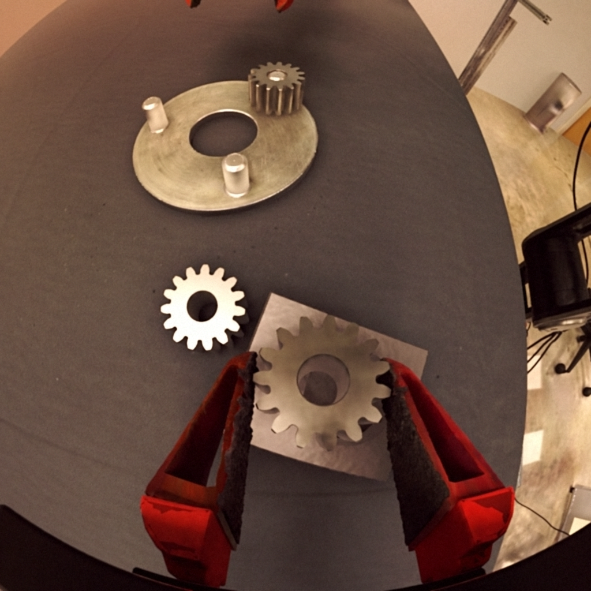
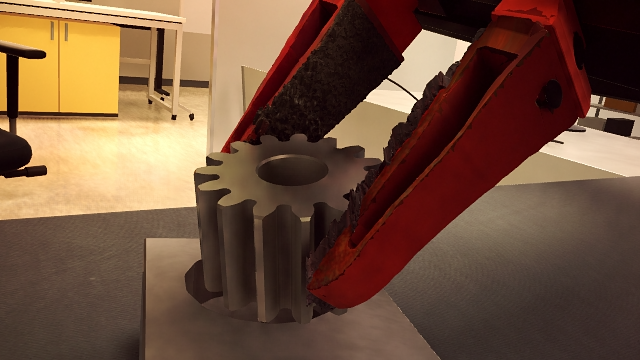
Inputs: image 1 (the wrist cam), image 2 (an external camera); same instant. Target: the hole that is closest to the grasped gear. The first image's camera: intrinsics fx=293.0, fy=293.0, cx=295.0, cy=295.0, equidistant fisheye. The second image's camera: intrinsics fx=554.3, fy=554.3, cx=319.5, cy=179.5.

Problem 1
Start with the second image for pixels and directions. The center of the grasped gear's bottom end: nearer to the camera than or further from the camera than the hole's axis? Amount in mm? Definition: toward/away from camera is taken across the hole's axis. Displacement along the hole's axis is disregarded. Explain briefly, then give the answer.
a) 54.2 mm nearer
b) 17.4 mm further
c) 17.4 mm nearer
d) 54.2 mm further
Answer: The second image: leading end at x=292, y=265, hole at x=265, y=281
The first image: leading end at x=317, y=390, hole at x=352, y=398
Let g be the gap along the axis, d the offset away from the second image's camera, and s the offset to the right in the second image
s ≈ 6.5 mm
In the second image it looks 4.4 mm out along the axis: 0.89 g + 0.45 d - 0.01 s = 4.4
In the first image it looks -13.6 mm out along the axis: 0.3 g + 0.92 d - 0.27 s = -13.6
Solving: g = 13.8 mm, d = -17.4 mm
Answer: c

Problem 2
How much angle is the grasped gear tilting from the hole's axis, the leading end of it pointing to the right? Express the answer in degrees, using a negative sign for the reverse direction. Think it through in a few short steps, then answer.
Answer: Leading end at x=292, y=265
20 mm back along its center line: x=292, y=191
If it were straight, that would be at x=302, y=185
The difference has a component of 9.9 px to the left
At about 4.43 px/mm, that's 9.9 / 4.43 = 2.2 mm
Its back end leans asin(2.2 / 20) = 6° that way, so its leading end points to the right
Answer: 6

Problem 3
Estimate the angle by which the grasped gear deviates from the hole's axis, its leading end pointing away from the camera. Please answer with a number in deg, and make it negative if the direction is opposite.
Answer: 11
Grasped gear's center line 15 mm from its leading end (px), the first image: x=320, y=385
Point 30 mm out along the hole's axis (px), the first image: x=377, y=405
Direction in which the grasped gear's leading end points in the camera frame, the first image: [-0.01, 0.44, 0.90]
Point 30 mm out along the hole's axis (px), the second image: x=276, y=177
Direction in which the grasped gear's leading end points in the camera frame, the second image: [-0.02, 0.89, 0.45]
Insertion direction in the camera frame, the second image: [-0.13, 0.95, 0.27]
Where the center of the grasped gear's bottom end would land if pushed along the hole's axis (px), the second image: x=286, y=316
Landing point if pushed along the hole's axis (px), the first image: x=311, y=388

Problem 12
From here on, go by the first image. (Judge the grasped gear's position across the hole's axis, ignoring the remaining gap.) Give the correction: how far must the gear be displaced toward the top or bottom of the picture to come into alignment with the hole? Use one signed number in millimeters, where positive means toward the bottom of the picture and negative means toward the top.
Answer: +4.7 mm

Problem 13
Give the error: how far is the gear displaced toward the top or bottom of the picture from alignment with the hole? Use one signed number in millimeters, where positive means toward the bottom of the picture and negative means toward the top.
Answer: -4.7 mm

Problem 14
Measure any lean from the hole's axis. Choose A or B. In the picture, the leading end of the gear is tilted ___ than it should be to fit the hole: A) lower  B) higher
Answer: A

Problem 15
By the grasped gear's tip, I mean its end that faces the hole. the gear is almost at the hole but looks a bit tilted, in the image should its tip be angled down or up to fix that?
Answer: its tip should be angled up.
